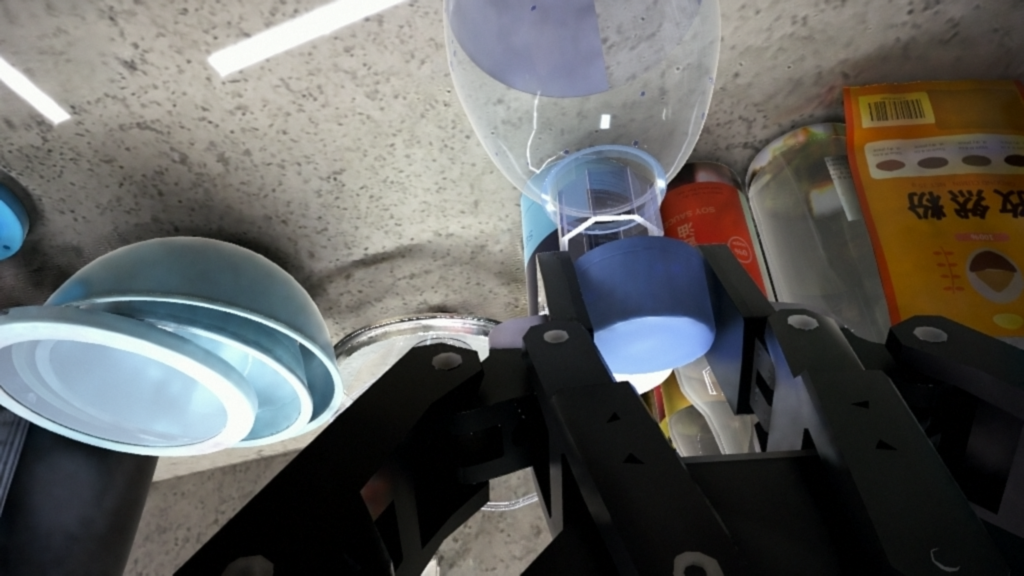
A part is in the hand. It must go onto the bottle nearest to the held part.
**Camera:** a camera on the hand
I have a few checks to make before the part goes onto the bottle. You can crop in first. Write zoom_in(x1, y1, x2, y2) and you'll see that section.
zoom_in(480, 110, 750, 380)
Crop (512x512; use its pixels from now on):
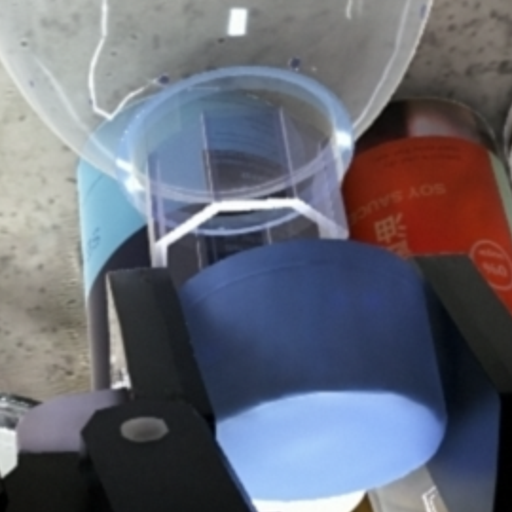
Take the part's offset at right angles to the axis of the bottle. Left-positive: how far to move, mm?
4.2 mm
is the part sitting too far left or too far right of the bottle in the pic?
too far right
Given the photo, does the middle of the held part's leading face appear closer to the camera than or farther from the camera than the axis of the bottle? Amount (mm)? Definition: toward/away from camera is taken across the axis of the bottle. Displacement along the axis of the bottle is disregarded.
Closer, 0.5 mm
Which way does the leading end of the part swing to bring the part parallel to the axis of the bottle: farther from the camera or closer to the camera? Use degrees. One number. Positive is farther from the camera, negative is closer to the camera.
5
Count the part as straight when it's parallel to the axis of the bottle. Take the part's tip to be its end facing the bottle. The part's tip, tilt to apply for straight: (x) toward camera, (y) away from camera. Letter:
y
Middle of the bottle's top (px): (249, 262)
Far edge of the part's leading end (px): (301, 369)
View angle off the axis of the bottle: 52°
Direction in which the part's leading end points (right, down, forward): [-0.05, -0.86, 0.51]
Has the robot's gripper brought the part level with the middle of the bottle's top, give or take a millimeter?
No
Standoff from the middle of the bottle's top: 8.3 mm
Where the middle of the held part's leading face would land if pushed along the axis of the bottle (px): (283, 254)
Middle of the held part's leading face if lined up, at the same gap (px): (257, 317)
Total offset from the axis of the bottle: 4.3 mm
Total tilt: 5°
